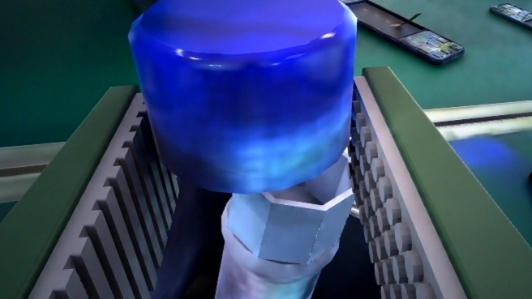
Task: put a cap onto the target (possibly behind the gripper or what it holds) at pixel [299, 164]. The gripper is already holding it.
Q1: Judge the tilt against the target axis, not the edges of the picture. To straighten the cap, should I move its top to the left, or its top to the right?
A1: Top to the right
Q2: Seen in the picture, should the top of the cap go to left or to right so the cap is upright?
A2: right
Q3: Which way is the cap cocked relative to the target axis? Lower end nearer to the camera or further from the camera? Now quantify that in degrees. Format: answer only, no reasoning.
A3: Further, 1°
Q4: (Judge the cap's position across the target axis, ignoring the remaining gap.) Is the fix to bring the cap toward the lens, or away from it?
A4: Away from the lens, 13.6 mm.
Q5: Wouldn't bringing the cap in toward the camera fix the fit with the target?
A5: No
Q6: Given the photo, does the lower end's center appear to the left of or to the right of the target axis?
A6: Left
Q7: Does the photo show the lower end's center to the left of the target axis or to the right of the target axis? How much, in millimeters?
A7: Left, 10.3 mm
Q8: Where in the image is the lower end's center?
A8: (255, 127)
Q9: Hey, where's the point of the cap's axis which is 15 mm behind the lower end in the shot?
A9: (248, 50)
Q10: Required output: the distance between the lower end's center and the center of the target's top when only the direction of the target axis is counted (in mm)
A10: 16.6 mm
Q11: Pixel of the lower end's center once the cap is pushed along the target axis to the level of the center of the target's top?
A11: (241, 194)
